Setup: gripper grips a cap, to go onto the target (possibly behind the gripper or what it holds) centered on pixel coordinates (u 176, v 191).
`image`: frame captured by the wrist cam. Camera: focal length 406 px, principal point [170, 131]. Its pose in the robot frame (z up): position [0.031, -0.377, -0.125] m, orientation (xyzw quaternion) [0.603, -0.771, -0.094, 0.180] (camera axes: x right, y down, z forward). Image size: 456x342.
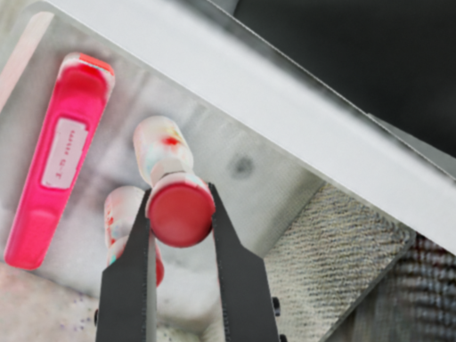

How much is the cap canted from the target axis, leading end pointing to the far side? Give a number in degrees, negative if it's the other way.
+18
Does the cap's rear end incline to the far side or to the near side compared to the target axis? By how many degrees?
near side, 18°
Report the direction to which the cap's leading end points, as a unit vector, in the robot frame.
[-0.29, -0.15, -0.94]
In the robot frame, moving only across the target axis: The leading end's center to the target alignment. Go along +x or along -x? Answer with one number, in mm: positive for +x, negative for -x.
0
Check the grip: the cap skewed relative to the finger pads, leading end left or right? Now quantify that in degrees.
0°
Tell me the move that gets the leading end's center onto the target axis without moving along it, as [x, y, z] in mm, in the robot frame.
[0.3, 0.3, 0.0]
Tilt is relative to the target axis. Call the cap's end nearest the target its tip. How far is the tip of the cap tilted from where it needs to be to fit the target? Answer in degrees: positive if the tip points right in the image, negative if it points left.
+7°
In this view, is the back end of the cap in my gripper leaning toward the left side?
Yes
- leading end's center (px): [181, 203]
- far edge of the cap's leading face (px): [190, 233]
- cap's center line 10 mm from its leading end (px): [180, 212]
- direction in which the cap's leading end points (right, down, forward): [0.05, -0.12, 0.99]
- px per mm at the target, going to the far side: 2.3
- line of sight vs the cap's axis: 17°
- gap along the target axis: 8 mm
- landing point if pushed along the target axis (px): [177, 192]
